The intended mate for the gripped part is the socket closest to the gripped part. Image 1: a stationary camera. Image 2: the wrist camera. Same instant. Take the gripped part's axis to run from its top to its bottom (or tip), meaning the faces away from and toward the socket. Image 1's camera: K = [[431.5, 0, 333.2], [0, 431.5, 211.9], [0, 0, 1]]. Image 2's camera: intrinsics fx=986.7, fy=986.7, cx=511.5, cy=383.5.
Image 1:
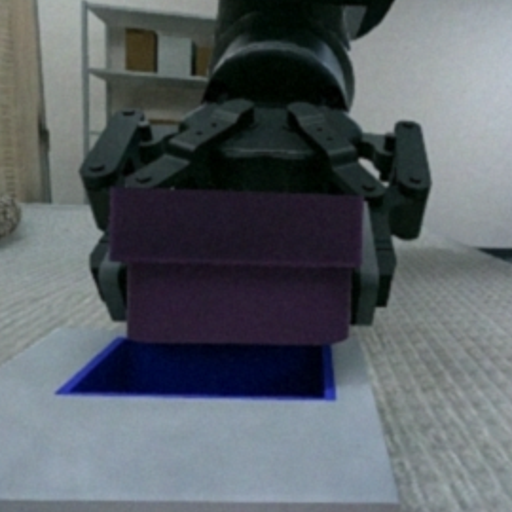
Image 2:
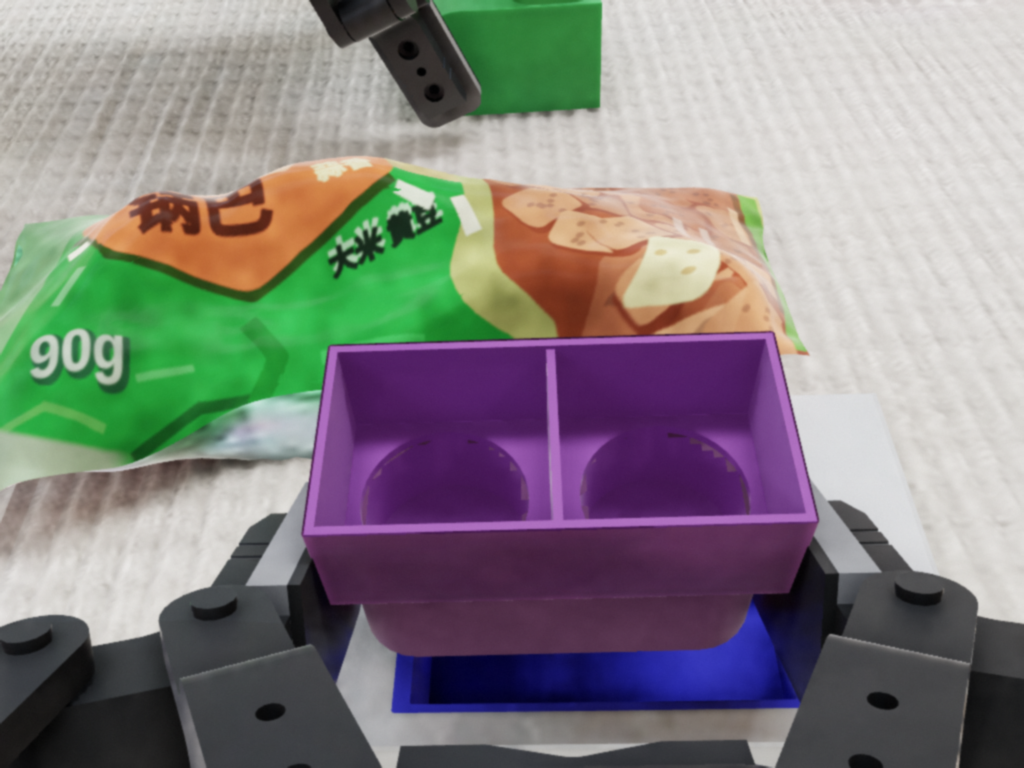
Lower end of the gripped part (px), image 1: (243,328)
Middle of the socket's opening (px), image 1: (213,364)
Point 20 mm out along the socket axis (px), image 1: (214,298)
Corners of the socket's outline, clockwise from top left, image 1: (67,392), (124,338), (322,344), (325,397)
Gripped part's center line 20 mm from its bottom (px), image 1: (245,259)
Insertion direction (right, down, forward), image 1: [-0.05, 0.99, 0.12]
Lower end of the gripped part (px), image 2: (554,571)
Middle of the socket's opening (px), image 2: (606,611)
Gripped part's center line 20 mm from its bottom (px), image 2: (554,504)
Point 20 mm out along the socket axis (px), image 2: (609,541)
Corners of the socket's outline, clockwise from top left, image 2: (424,535), (780,528), (818,699), (409,704)
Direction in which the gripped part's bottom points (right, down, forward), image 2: [0.04, 0.63, 0.77]
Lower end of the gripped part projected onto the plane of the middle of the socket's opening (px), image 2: (555,609)
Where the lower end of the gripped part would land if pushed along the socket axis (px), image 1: (242,366)

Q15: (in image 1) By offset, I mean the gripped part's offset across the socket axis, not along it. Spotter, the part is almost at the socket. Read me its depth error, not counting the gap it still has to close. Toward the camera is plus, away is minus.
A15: +2.0 mm

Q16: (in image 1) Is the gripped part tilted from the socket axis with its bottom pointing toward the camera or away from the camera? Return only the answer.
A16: Toward

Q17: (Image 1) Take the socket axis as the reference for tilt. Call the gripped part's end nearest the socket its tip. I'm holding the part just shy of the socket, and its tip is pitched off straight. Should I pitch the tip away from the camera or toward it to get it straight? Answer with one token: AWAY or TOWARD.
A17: AWAY

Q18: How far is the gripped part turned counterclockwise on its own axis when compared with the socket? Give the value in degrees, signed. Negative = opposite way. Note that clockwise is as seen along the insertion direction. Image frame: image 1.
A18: 1

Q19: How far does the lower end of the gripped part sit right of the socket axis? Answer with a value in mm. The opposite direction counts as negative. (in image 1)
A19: 8.3

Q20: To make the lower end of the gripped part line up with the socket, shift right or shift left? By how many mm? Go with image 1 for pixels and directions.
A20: 8.3 mm left

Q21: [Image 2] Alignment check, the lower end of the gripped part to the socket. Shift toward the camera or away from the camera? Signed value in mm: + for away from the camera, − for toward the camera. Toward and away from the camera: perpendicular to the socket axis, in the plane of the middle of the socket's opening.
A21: 0.0
